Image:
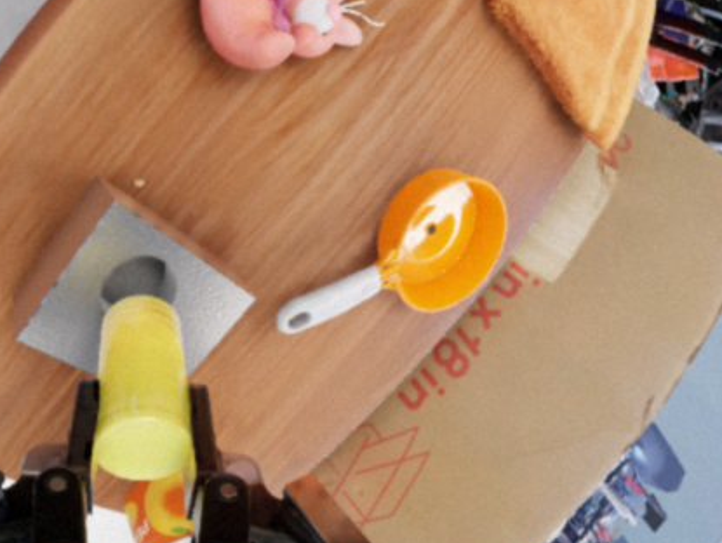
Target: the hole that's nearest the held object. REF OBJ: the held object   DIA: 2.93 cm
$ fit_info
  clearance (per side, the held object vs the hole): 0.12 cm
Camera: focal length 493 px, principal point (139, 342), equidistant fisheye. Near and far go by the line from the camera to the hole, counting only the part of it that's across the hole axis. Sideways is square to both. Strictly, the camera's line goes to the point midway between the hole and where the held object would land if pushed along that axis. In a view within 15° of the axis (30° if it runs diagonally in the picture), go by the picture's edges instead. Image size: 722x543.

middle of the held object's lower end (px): (141, 326)
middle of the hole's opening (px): (139, 291)
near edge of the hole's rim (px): (123, 260)
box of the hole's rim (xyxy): [100, 255, 177, 325]
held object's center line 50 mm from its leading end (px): (142, 426)
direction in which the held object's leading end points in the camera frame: [0.00, -0.62, 0.78]
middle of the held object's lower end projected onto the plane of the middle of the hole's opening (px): (130, 305)

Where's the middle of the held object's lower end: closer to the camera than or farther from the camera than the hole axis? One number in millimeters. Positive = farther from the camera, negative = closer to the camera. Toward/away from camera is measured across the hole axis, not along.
+3.5

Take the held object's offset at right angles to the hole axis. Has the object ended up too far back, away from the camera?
Yes

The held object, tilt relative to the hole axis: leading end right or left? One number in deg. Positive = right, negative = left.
+15
